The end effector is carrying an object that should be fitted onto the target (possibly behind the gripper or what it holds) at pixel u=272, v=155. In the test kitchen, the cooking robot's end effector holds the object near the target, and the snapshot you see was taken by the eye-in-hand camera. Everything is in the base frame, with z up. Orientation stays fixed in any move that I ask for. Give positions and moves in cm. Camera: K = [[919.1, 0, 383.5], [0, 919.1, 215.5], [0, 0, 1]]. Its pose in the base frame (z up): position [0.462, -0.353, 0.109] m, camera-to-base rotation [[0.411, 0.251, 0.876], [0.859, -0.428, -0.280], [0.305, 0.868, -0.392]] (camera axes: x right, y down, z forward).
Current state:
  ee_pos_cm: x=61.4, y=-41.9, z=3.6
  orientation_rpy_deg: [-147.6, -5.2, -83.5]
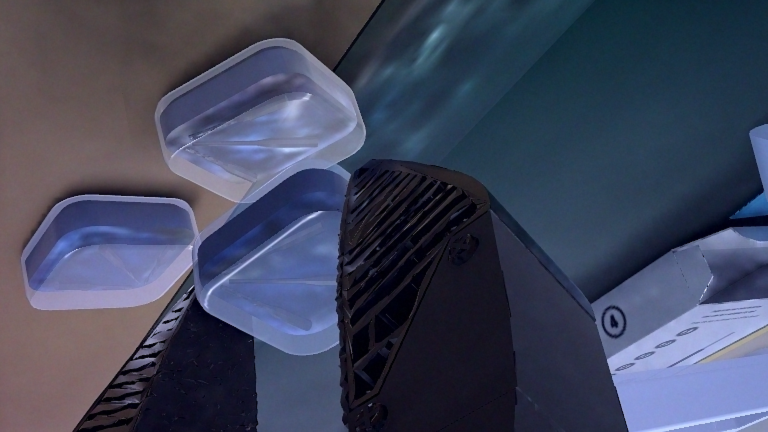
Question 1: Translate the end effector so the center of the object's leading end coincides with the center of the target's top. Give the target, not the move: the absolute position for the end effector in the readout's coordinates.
x=61.6, y=-42.2, z=1.5
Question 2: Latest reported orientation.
[-147.6, -5.2, -83.5]
